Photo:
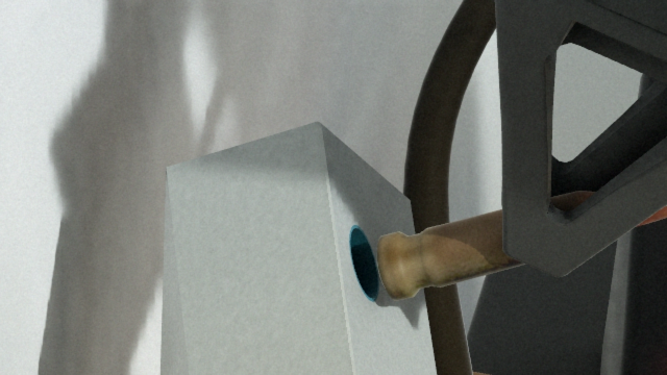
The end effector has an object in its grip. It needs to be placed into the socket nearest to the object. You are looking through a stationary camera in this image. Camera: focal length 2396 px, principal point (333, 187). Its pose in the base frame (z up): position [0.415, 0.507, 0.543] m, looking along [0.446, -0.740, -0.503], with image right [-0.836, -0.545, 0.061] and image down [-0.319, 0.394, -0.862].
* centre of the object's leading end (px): (384, 269)
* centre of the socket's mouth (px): (364, 263)
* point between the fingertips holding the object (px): (532, 242)
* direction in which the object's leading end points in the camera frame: [-0.91, 0.25, 0.32]
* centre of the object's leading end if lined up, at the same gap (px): (379, 258)
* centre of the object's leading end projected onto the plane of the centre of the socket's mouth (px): (369, 273)
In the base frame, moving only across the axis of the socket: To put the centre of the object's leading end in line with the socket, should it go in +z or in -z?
+z
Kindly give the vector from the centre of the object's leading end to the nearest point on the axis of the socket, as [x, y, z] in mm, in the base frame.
[1.2, 0.5, 2.6]
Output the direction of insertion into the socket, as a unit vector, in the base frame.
[0.82, 0.37, -0.44]
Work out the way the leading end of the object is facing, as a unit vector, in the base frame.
[0.83, 0.36, -0.43]
